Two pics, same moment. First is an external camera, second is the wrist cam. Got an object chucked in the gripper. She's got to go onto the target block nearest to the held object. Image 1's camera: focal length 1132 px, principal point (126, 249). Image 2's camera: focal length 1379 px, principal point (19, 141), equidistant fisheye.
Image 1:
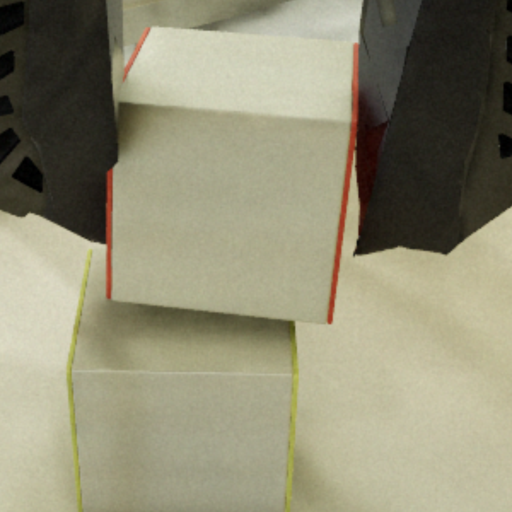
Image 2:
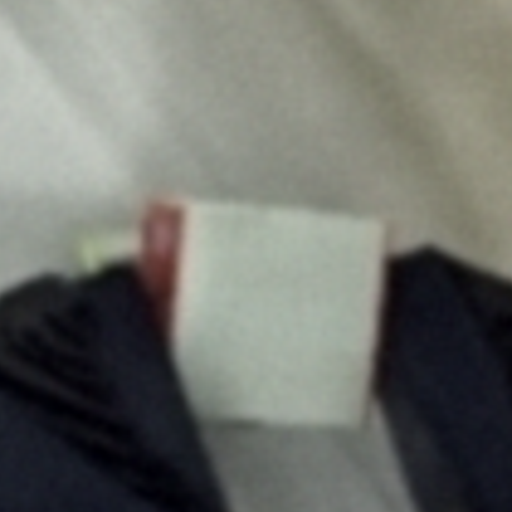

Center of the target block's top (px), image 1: (184, 305)
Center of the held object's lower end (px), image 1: (228, 259)
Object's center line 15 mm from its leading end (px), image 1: (235, 165)
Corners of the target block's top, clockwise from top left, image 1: (87, 246), (289, 248), (300, 374), (64, 370)
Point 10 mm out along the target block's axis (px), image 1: (184, 245)
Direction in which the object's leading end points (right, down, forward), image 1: [-0.02, 0.87, 0.50]
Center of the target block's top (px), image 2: (190, 342)
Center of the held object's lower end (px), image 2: (230, 297)
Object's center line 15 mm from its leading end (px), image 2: (253, 307)
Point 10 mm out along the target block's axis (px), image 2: (200, 355)
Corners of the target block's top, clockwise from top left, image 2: (94, 253), (284, 249), (281, 426), (95, 433)
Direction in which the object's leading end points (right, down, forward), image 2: [-0.08, 0.01, 1.00]
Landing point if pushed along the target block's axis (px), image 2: (227, 294)
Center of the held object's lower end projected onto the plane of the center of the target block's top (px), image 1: (228, 274)
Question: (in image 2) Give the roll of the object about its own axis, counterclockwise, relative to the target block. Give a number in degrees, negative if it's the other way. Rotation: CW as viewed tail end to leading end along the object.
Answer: -6.1
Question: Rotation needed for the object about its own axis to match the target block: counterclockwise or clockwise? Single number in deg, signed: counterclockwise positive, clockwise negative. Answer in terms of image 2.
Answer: 6.1
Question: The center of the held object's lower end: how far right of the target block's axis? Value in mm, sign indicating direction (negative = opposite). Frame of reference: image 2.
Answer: 5.9
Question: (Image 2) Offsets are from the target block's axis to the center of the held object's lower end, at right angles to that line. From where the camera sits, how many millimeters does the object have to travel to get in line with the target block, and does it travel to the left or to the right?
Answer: 5.9 mm, to the left
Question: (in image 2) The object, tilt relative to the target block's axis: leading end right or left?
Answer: Left
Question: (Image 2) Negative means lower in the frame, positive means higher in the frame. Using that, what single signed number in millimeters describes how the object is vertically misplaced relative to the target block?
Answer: +7.6 mm
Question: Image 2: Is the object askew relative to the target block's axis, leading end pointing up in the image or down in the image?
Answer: Down
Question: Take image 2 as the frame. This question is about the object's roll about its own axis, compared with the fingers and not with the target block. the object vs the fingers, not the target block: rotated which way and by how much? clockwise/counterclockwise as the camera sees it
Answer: clockwise, 6.4°
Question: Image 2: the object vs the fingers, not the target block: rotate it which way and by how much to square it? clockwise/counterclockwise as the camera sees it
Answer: counterclockwise, 6.4°
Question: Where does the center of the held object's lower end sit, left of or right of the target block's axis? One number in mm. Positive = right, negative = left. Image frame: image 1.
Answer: 6.1
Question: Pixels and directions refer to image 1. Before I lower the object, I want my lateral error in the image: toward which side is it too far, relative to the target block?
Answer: The right.
